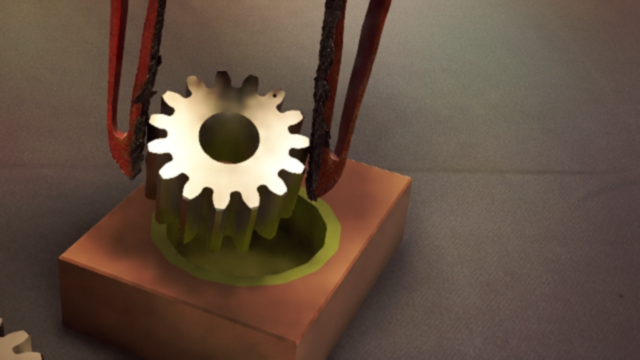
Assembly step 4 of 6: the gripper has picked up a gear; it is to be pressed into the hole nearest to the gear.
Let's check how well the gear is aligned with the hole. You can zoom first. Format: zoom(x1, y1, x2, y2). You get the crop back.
zoom(30, 10, 370, 350)
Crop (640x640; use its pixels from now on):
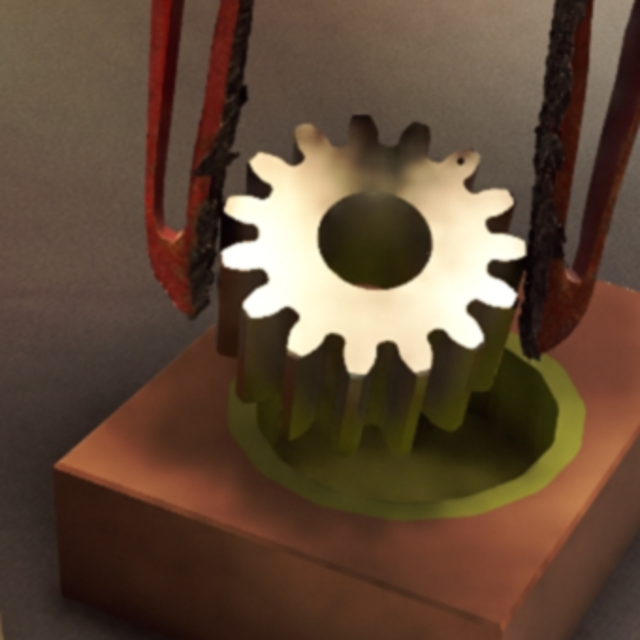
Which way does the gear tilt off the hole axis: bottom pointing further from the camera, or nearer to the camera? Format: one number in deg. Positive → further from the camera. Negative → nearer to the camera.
27
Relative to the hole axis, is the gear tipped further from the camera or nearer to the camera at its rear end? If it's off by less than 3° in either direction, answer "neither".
Nearer
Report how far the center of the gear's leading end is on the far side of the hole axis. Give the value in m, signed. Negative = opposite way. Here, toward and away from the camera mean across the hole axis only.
0.0017
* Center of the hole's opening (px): (407, 406)
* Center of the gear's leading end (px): (360, 329)
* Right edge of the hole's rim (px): (559, 413)
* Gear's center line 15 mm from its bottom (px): (368, 277)
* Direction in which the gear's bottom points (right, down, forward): [-0.17, 0.48, 0.86]
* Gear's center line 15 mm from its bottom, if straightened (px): (363, 241)
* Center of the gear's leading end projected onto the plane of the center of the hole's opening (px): (357, 397)
